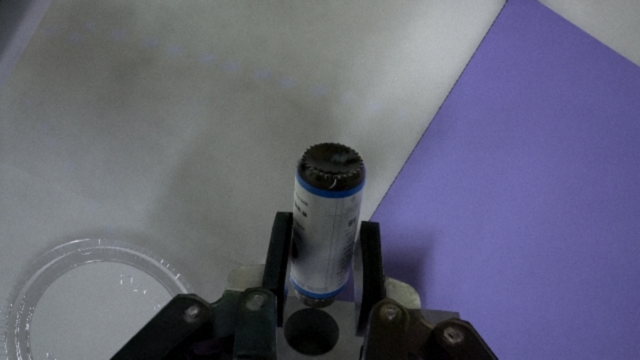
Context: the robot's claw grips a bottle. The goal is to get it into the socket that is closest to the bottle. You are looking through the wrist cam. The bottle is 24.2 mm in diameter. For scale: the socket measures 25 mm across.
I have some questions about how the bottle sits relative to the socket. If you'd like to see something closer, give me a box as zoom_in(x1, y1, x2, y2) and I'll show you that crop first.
zoom_in(160, 40, 480, 360)
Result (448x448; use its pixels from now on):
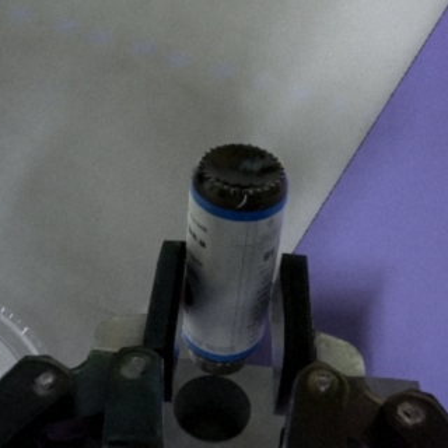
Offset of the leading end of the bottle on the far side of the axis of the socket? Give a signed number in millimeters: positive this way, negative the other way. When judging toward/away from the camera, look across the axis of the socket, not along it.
+4
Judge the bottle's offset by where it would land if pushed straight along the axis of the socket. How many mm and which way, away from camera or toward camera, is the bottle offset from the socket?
4 mm away from the camera.
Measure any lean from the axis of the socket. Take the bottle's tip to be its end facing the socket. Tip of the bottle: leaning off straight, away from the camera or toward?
Away
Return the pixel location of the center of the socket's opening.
(212, 407)
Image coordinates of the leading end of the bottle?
(219, 350)
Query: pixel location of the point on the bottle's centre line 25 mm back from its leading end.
(226, 295)
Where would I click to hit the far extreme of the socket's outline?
(216, 375)
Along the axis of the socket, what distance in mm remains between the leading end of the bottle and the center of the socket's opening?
23 mm
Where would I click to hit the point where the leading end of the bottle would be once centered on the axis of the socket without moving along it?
(218, 360)
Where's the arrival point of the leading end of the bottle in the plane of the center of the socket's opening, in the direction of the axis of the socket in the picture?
(213, 397)
